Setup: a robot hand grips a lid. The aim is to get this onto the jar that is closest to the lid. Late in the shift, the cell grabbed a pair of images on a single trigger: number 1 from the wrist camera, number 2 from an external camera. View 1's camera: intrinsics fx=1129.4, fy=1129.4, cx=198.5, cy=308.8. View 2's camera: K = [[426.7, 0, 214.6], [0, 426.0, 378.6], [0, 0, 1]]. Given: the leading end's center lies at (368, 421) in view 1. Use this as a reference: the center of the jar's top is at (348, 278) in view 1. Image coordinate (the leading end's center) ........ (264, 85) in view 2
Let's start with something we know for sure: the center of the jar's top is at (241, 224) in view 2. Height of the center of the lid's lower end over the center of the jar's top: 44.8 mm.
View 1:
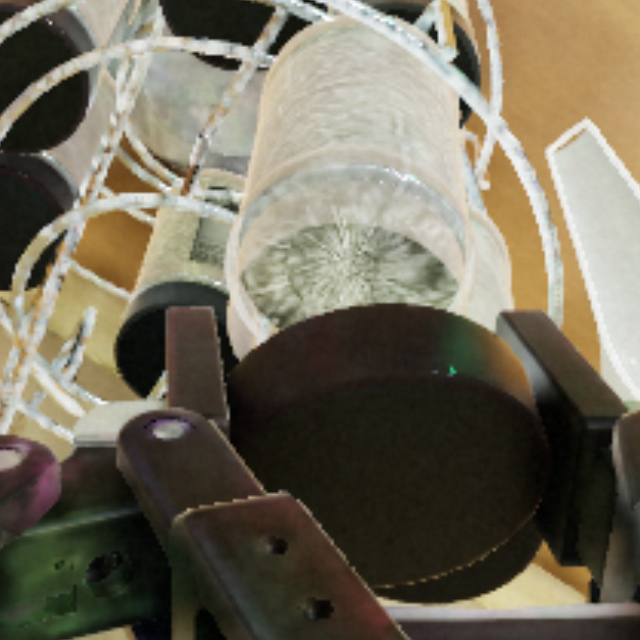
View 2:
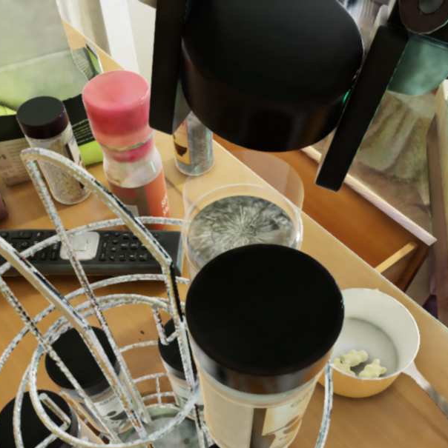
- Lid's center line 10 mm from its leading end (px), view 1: (379, 476)
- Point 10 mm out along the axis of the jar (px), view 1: (346, 311)
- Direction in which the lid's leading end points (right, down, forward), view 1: [-0.03, -0.66, 0.75]
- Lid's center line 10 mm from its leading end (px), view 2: (273, 47)
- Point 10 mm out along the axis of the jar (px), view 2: (242, 202)
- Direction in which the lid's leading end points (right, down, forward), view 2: [-0.09, 0.28, 0.96]
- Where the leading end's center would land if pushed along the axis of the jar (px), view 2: (256, 214)
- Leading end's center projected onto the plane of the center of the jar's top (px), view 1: (373, 252)

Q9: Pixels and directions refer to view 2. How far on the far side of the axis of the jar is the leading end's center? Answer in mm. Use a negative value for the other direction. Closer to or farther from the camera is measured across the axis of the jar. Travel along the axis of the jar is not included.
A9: 4.8

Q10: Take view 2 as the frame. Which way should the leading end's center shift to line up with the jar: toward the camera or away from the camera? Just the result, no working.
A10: Toward

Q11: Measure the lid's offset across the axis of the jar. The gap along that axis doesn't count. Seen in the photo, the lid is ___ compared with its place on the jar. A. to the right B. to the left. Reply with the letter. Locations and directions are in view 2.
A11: A

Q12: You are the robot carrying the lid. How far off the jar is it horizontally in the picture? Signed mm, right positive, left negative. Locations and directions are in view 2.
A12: +4.9 mm

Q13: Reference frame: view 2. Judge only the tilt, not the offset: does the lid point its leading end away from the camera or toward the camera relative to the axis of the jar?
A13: Away

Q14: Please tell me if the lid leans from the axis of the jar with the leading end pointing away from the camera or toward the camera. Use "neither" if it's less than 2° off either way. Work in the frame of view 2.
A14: Away

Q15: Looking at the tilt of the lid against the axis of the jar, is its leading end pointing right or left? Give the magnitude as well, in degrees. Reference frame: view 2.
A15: Left, 8°

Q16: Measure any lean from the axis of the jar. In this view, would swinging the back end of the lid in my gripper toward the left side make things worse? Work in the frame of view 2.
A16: No
